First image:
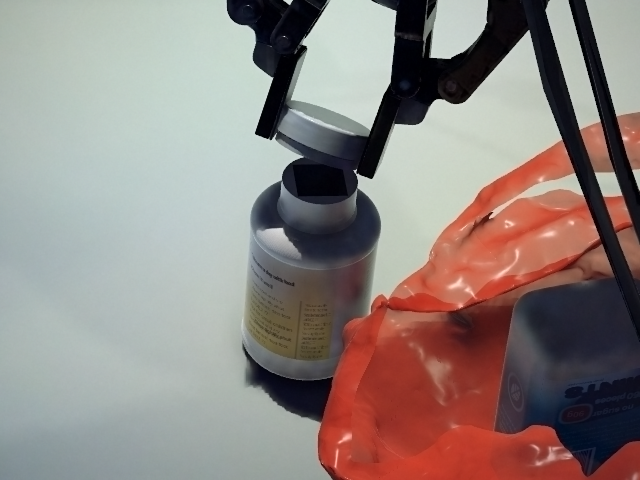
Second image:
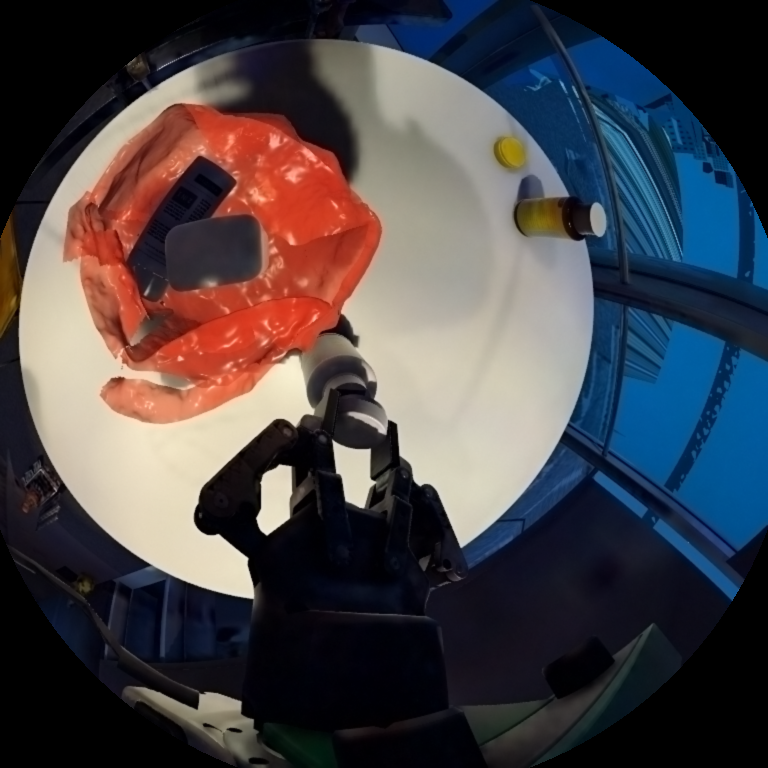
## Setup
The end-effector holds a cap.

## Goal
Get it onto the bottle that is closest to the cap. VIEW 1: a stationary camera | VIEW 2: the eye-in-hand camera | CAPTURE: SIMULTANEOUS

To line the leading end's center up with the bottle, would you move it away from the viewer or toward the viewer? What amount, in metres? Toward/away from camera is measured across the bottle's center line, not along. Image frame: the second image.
Toward, 0.0012 m
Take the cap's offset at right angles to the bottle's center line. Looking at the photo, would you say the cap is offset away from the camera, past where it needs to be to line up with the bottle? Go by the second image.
Yes
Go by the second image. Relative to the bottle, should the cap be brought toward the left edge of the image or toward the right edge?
It should be brought toward the left edge.
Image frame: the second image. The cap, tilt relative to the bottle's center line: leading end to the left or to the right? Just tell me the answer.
Right
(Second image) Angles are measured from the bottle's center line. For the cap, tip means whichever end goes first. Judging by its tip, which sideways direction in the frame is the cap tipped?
Right
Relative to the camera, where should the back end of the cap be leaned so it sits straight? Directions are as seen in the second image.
Toward the camera
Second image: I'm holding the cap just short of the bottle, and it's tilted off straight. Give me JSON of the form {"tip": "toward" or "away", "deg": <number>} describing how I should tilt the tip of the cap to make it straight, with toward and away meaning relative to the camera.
{"tip": "away", "deg": 10.4}
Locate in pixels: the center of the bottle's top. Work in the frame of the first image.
(320, 179)
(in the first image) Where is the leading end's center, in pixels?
(316, 153)
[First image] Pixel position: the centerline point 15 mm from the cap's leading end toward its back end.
(328, 119)
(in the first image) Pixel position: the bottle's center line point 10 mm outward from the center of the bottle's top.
(321, 161)
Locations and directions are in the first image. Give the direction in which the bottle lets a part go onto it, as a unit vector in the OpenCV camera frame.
[-0.08, 0.75, 0.65]
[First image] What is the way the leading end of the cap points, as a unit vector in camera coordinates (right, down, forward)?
[-0.35, 0.91, 0.22]
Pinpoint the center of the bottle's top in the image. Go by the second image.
(349, 403)
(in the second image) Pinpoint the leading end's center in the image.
(358, 413)
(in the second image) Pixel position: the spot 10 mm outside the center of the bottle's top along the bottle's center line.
(352, 410)
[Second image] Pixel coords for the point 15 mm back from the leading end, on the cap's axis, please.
(354, 431)
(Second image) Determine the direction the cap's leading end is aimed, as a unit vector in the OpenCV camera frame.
[0.10, -0.69, 0.71]
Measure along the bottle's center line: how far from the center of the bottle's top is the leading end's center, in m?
0.0148 m
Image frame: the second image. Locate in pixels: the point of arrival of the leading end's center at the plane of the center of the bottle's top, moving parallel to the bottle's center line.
(353, 402)
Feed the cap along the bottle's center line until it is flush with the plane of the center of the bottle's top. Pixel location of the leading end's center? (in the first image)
(313, 180)
